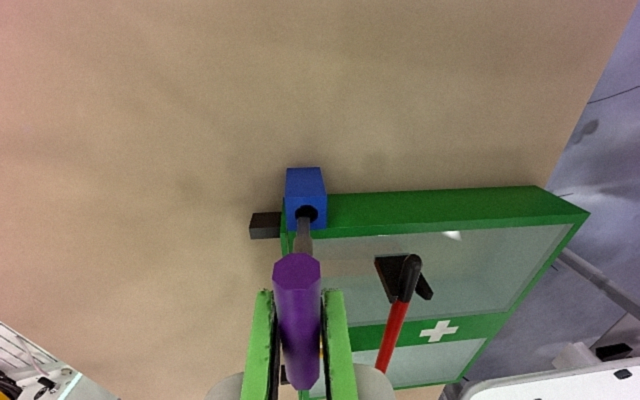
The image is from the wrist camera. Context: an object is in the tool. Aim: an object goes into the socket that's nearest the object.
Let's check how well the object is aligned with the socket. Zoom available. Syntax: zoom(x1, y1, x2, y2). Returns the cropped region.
zoom(240, 170, 340, 270)
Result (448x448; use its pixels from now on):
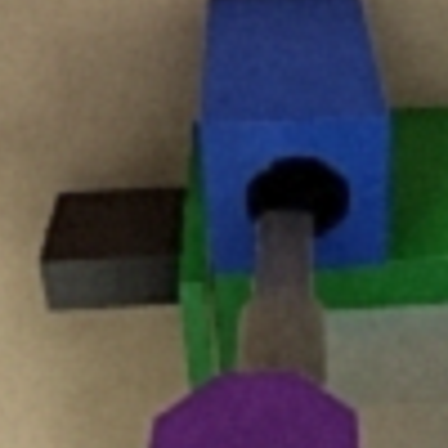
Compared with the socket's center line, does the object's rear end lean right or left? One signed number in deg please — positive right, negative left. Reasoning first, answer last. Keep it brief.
Leading end at (285, 224)
30 mm back along its center line: (282, 363)
If it were straight, that would be at (294, 366)
The difference has a component of 12.2 px left
At about 7.95 px/mm, that's 12.2 / 7.95 = 1.5 mm
Its rear end leans asin(1.5 / 30) = 3° that way, so its leading end points right
=> -3
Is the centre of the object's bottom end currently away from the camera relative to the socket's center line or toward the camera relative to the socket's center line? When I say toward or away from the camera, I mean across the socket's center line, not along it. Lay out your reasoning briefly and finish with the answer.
Leading end at (285, 224), socket at (297, 200)
Gap along the axis ≈ 2.4 mm
Pushed straight in, it lands at (285, 215)
Its miss has a component of 14.2 px away from the camera
Scale that way ≈ 5.31 px/mm
Offset = 14.2 / 5.31 = 2.7 mm
=> away
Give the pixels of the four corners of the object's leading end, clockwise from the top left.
(261, 205), (308, 204), (309, 242), (263, 243)
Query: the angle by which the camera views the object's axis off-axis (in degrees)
36°
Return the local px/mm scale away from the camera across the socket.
5.4
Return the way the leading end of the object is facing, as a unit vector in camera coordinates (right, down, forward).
[-0.05, -0.51, 0.86]
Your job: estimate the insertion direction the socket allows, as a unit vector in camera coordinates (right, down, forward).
[-0.10, -0.52, 0.85]
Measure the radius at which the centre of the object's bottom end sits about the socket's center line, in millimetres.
3.4 mm
